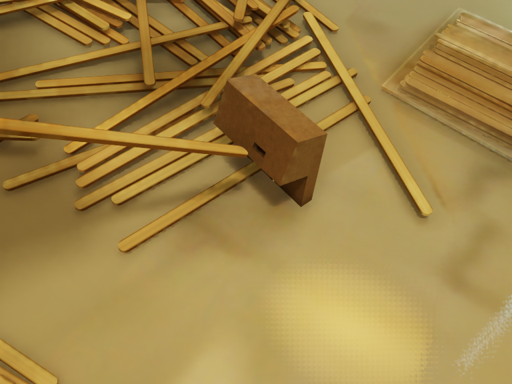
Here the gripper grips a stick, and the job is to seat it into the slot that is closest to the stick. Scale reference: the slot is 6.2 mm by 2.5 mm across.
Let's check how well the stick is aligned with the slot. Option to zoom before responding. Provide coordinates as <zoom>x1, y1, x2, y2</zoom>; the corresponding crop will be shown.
<zoom>180, 90, 310, 220</zoom>
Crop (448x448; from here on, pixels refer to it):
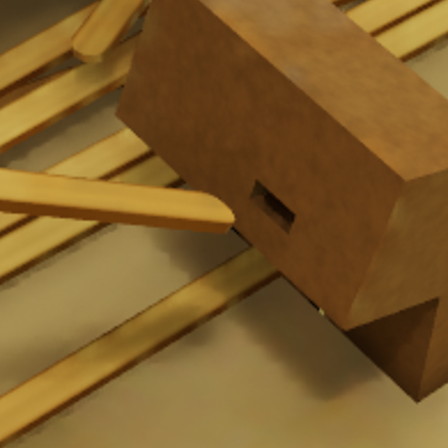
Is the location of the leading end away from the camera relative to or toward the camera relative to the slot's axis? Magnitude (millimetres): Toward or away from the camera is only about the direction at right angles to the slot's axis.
toward, 0.9 mm
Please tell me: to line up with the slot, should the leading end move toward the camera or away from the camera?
away
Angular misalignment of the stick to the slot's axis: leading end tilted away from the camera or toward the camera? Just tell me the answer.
away
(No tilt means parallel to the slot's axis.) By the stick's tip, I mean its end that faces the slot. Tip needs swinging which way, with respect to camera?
Toward the camera.
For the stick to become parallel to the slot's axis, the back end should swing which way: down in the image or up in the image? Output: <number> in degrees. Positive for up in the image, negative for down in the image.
-15
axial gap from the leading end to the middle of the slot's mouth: 7.1 mm
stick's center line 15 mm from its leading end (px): (116, 202)
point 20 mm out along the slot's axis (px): (124, 250)
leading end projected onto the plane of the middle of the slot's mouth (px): (276, 199)
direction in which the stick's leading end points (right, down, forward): [0.67, 0.02, 0.74]
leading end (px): (226, 214)
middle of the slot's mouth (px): (272, 206)
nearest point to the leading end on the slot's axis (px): (222, 221)
